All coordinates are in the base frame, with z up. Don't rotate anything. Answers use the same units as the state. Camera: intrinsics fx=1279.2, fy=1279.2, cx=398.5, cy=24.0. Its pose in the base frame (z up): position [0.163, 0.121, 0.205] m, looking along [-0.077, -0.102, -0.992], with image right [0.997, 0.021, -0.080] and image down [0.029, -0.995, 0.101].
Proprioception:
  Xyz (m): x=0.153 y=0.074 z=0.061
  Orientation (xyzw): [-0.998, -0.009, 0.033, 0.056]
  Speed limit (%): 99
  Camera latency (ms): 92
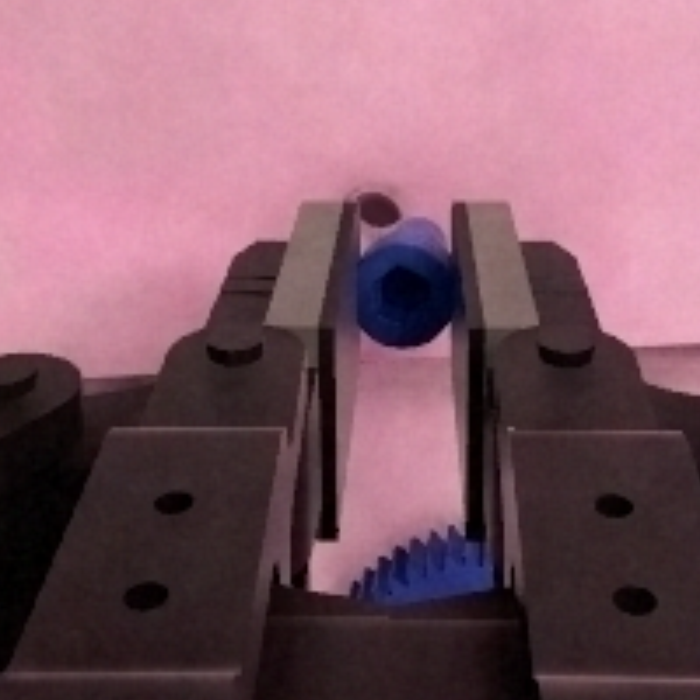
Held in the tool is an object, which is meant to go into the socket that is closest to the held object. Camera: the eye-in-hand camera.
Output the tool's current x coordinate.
0.153 m
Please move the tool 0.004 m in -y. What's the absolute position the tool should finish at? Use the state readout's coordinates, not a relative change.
x=0.153 y=0.070 z=0.061
